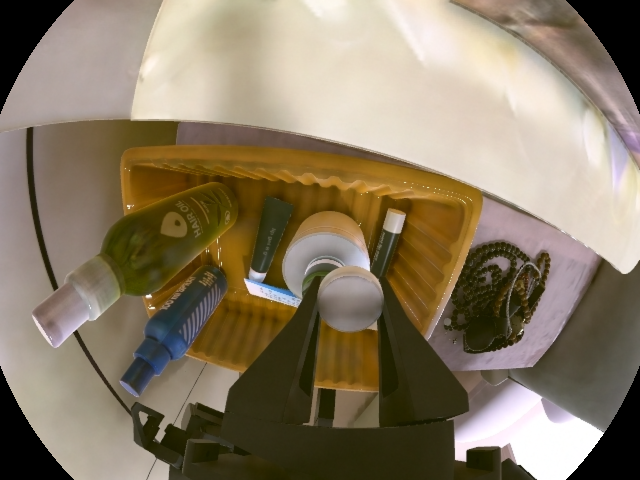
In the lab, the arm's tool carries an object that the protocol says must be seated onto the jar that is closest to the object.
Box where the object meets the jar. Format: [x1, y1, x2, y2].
[270, 200, 450, 380]
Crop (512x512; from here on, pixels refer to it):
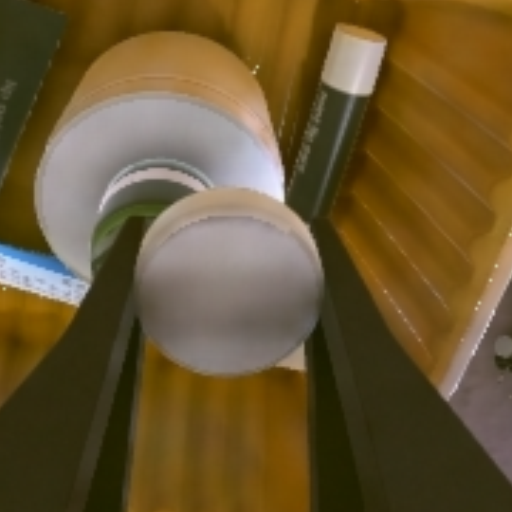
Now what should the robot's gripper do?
Tilt the object's back end 11° further from the camera, pivoting on its leading end. Move the object 13.8 mm to the left and 14.1 mm further from the camera. Then guide it straight on.
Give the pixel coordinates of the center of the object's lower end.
(227, 273)
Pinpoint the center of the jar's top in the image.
(153, 285)
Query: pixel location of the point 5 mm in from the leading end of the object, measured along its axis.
(228, 286)
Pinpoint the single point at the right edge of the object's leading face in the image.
(318, 277)
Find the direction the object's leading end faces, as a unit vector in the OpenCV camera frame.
[0.10, -0.19, 0.98]
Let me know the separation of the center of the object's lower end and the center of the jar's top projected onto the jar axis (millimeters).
14.2 mm
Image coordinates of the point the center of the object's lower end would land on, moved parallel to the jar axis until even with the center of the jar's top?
(226, 231)
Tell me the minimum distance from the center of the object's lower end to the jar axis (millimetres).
19.8 mm
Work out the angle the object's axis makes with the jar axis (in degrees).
11°
